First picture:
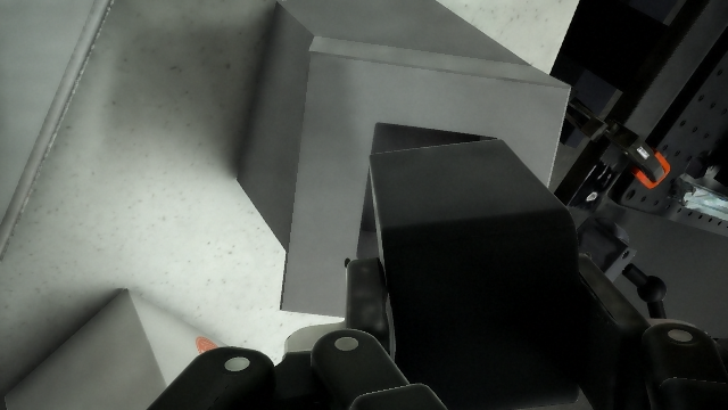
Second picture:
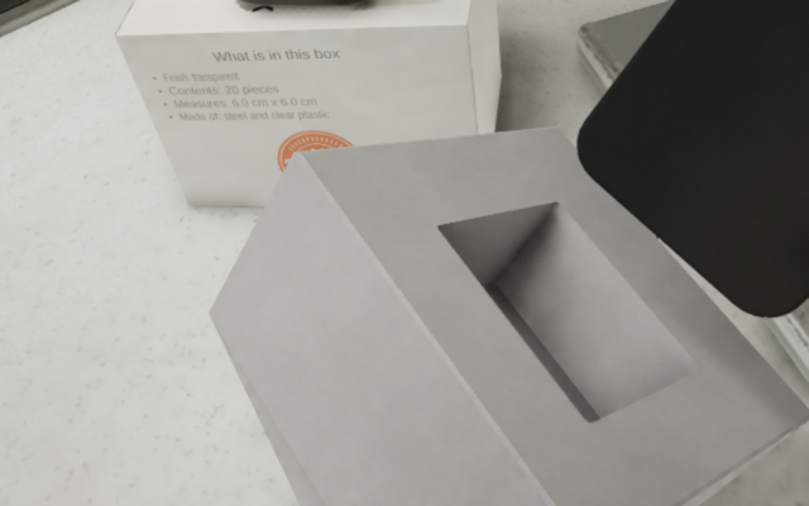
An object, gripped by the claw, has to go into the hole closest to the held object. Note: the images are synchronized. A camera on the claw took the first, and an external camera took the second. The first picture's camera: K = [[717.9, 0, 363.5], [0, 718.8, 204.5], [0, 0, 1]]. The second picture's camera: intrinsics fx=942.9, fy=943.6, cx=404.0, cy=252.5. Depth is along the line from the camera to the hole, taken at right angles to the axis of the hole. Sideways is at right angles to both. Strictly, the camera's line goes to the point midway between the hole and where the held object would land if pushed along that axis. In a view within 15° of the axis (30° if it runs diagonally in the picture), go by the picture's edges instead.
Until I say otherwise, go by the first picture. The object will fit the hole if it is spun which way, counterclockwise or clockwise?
clockwise
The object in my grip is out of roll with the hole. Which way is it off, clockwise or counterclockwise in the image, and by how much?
Counterclockwise, by 14°.
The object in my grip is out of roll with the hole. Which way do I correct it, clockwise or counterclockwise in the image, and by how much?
Clockwise, by 14°.
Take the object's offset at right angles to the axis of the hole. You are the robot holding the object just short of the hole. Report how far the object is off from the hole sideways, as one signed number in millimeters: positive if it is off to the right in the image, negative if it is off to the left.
+2.4 mm
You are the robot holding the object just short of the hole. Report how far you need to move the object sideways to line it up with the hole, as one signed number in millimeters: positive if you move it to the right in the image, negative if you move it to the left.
-2.4 mm
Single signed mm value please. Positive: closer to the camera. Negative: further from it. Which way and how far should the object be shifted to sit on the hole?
-5.7
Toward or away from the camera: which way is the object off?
Toward the camera
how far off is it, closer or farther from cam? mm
closer, 5.7 mm
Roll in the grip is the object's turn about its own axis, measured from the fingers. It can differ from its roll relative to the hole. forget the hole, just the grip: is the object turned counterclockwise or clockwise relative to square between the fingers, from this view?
counterclockwise
